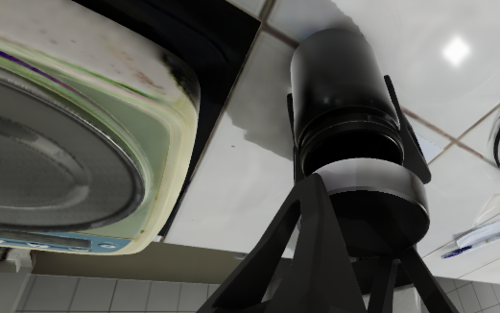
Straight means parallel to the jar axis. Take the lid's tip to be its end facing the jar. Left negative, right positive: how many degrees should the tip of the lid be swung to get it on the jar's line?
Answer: -9.9°
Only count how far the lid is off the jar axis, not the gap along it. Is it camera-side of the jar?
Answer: Yes.
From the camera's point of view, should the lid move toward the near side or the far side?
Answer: Toward the far side.
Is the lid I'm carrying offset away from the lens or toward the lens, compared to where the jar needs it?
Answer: It's offset toward the lens.
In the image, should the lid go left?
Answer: Yes
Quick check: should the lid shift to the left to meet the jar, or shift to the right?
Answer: It should shift to the left.
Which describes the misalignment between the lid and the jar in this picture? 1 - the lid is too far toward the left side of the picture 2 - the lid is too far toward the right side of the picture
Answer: 2
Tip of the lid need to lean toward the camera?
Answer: Yes
